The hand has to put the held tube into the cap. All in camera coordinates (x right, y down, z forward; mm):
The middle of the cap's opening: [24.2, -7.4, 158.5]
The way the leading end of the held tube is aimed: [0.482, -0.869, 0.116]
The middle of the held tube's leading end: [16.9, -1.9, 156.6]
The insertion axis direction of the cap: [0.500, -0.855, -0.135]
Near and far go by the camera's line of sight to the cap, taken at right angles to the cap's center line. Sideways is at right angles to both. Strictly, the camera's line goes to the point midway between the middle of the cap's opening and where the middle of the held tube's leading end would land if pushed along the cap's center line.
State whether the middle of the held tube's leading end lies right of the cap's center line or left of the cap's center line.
left

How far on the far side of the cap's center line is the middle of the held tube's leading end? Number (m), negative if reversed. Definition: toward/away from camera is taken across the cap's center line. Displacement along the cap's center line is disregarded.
-0.0033

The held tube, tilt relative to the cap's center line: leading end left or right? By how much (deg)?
left, 3°

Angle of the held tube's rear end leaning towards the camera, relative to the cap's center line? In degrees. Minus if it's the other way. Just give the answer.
14
